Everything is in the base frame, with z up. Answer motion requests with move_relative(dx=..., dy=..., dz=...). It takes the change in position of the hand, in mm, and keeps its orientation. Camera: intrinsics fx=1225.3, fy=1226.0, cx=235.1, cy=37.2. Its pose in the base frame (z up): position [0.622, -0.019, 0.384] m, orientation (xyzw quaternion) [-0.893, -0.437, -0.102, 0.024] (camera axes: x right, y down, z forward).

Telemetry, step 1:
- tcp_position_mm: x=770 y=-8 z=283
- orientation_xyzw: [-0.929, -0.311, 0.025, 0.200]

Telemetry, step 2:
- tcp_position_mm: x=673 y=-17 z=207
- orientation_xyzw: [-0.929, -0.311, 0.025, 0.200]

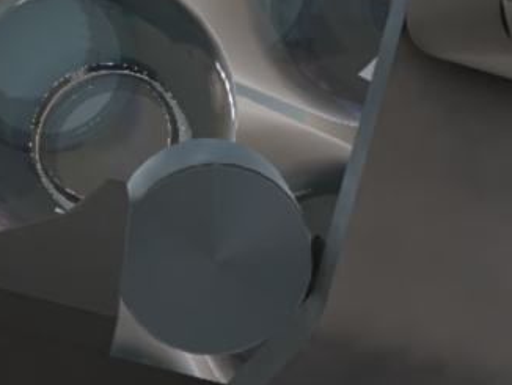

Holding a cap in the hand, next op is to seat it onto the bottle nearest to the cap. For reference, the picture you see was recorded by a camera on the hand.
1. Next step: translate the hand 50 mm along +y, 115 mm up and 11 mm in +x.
move_relative(dx=11, dy=50, dz=115)

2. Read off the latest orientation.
[-0.929, -0.311, 0.025, 0.200]

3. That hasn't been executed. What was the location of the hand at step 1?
x=770 y=-8 z=283

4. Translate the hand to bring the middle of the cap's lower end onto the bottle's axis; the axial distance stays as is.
move_relative(dx=-15, dy=-3, dz=0)
